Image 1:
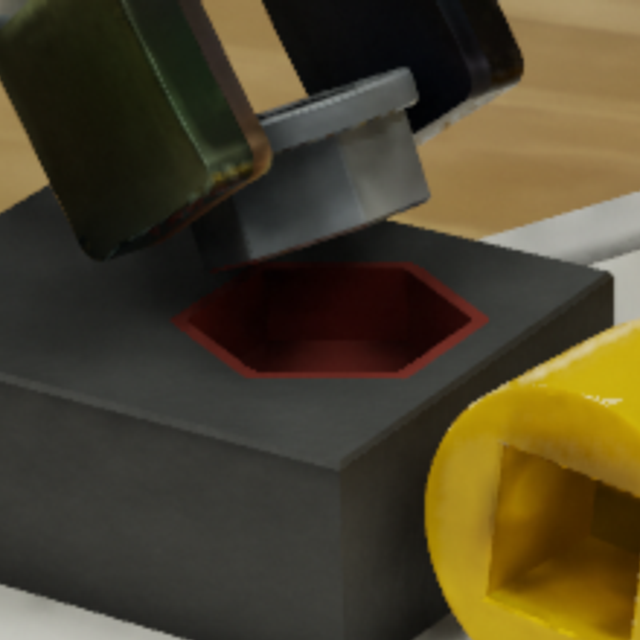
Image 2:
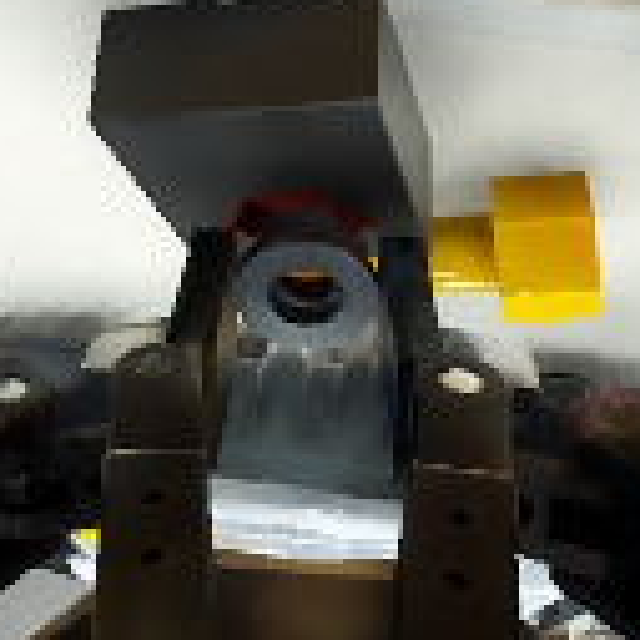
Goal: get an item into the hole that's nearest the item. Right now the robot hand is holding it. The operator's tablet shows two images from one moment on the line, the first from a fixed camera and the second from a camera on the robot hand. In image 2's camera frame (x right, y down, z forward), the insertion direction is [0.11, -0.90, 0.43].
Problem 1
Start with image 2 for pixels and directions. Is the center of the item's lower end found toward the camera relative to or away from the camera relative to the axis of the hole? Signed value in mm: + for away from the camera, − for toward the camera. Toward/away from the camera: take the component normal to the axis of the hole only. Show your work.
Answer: Image 2: leading end at (305, 251), hole at (296, 224)
Image 1: leading end at (319, 237), hole at (329, 319)
Let g be the gap along the axis, d the offset away from image 2's camera, and s the offset to the right in image 2
s ≈ 1.9 mm
In image 2 it looks 4.5 mm out along the axis: 0.91 g + 0.41 d = 4.5
In image 1 it looks 7.3 mm out along the axis: 0.91 g - 0.31 d + 0.28 s = 7.3
Solving: g = 6.4 mm, d = -3.2 mm
=> -3.2
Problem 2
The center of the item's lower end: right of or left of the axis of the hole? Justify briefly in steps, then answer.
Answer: Leading end at (305, 251), hole at (296, 224)
Gap along the axis ≈ 6.3 mm
Pushed straight in, it lands at (307, 217)
Its miss has a component of 10.9 px right
Scale that way ≈ 5.75 px/mm
Offset = 10.9 / 5.75 = 1.9 mm
=> right
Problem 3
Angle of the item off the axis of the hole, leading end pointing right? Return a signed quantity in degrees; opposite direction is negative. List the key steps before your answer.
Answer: Leading end at (305, 251)
10 mm back along its center line: (305, 290)
If it were straight, that would be at (303, 306)
The difference has a component of 1.0 px right
At about 6.07 px/mm, that's 1.0 / 6.07 = 0.2 mm
Its back end leans asin(0.2 / 10) = 1° that way, so its leading end points left
=> -1
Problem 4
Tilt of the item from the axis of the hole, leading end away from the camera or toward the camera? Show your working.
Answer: If it were straight, the item would be seen about 67° from end-on
It's seen about 41° from end-on
Its back end leans 67 - 41 = 26° toward the camera, so its leading end points away from the camera
=> away
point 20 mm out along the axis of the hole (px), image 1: (322, 110)
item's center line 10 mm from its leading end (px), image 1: (283, 130)
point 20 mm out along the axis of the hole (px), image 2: (290, 331)
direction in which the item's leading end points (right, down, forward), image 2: [0.13, -0.60, 0.79]
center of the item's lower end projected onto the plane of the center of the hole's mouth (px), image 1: (321, 302)
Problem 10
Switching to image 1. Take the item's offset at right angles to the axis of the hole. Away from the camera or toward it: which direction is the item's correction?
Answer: Toward the camera.
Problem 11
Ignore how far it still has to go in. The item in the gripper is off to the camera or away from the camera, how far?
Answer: Away from the camera, 3.6 mm.
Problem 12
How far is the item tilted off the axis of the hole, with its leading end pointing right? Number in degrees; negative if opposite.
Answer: 17
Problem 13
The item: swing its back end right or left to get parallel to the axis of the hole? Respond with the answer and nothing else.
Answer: right
